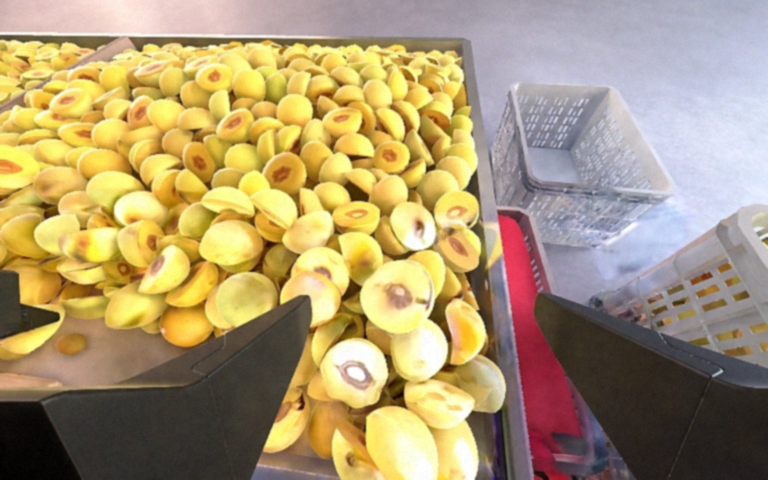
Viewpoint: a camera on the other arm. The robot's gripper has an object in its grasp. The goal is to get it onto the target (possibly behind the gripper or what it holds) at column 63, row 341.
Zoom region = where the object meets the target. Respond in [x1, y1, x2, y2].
[0, 270, 130, 400]
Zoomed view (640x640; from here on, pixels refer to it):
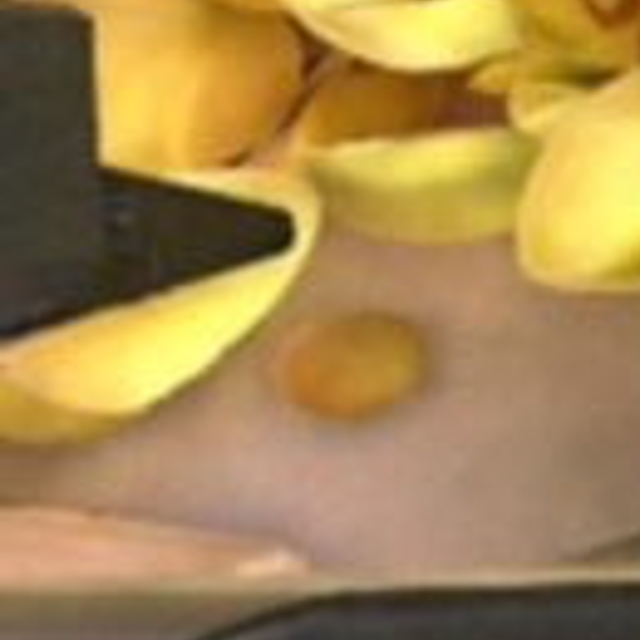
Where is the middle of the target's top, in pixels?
(314, 353)
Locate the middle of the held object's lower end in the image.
(203, 287)
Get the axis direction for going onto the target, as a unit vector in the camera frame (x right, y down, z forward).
[0.03, 0.55, 0.84]
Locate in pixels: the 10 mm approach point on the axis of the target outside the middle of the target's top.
(275, 344)
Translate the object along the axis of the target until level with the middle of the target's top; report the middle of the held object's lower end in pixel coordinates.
(343, 320)
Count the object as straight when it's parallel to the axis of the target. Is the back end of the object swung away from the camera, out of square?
Yes
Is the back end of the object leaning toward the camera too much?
No
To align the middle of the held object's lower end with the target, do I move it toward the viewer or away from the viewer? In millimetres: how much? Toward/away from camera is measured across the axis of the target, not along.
Away, 1.0 mm
